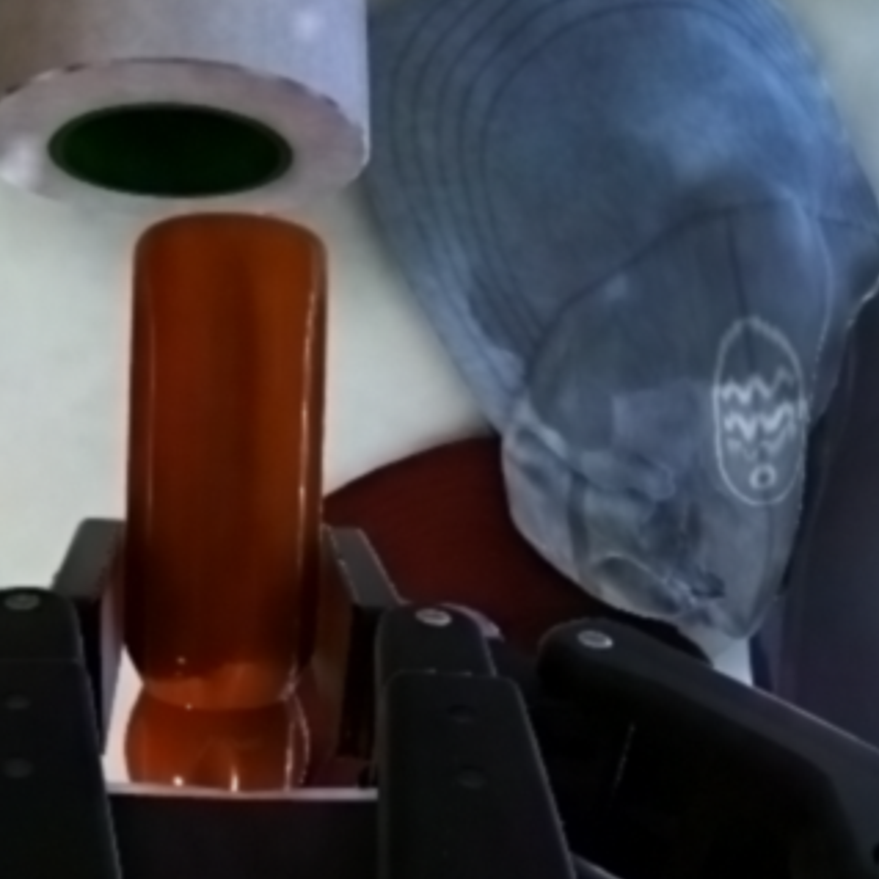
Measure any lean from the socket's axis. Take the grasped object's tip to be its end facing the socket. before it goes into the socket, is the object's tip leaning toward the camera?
yes
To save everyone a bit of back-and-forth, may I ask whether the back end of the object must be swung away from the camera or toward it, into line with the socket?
Toward
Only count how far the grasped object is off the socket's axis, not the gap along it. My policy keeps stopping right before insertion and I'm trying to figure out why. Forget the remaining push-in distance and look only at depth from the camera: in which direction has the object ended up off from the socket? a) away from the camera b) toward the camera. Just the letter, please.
b
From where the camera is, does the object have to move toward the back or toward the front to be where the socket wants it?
back
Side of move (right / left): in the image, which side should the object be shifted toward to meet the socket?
Left
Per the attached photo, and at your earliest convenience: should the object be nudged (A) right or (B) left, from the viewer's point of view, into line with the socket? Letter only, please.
B
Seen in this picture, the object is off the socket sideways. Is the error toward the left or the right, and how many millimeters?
Toward the right, 10.0 mm
